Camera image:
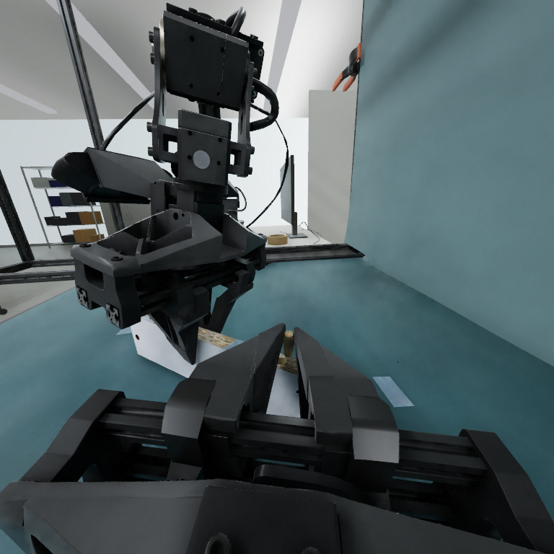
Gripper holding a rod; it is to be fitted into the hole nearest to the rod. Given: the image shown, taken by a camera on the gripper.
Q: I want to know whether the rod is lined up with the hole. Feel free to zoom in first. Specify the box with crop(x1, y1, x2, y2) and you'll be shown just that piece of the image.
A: crop(240, 300, 340, 400)
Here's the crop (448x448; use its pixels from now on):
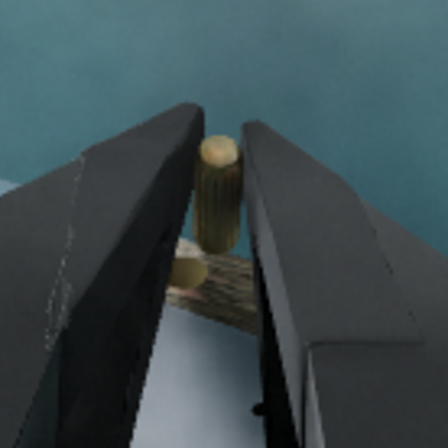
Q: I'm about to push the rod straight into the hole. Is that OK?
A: No. Tilt the rod's tail end 20° further from the camera, pivoting on its lower end. Move the rod 0.6 cm to the left and 0.3 cm nearer to the camera. Then guide it straight in.
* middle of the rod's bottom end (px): (215, 240)
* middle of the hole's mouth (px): (183, 272)
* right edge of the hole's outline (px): (207, 272)
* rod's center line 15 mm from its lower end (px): (218, 187)
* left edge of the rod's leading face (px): (194, 240)
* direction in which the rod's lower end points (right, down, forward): [0.01, 0.78, 0.62]
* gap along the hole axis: 0.4 cm
